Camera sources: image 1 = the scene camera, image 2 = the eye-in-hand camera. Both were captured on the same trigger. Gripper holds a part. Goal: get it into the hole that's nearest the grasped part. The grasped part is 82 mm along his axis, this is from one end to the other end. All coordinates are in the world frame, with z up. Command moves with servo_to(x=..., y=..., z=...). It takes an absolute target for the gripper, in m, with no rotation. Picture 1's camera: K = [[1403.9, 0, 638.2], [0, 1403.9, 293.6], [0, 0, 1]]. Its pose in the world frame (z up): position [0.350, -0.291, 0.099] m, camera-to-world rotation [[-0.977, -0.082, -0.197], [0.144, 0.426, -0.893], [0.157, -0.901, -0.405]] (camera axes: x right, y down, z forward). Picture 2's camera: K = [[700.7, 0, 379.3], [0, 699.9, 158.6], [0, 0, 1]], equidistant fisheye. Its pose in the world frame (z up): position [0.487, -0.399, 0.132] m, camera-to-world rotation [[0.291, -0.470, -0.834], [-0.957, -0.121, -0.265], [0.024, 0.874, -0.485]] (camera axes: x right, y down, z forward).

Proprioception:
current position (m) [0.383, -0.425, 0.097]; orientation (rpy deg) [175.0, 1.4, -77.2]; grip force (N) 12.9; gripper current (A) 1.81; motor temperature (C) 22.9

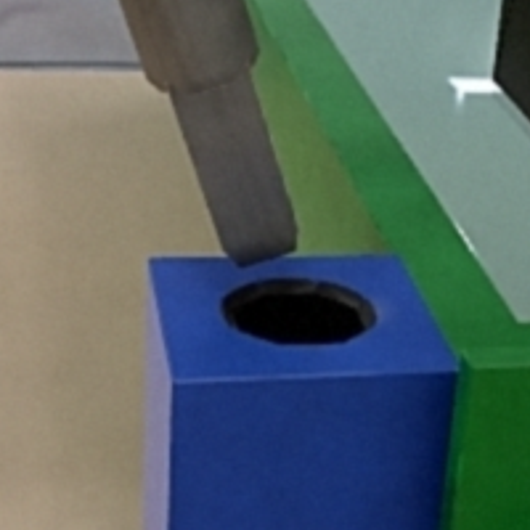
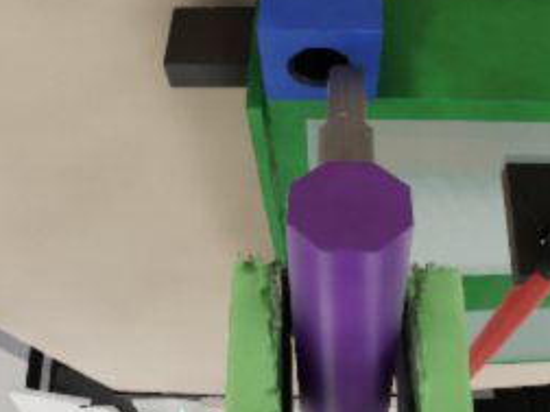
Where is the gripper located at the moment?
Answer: [0.383, -0.425, 0.097]
